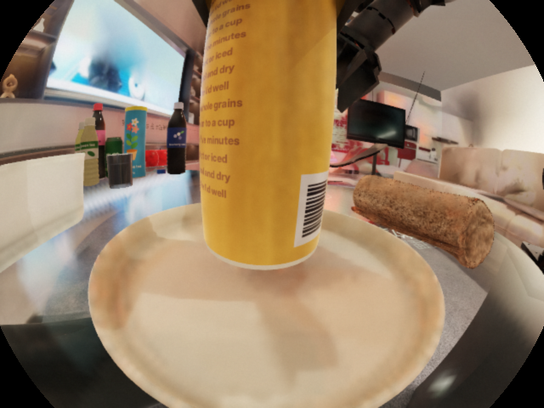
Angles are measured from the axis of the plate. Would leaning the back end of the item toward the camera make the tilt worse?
Yes

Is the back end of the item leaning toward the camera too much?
Yes

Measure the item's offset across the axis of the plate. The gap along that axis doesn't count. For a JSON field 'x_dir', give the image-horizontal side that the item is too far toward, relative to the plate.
left

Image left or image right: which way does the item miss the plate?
Image left

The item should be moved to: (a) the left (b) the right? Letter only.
b
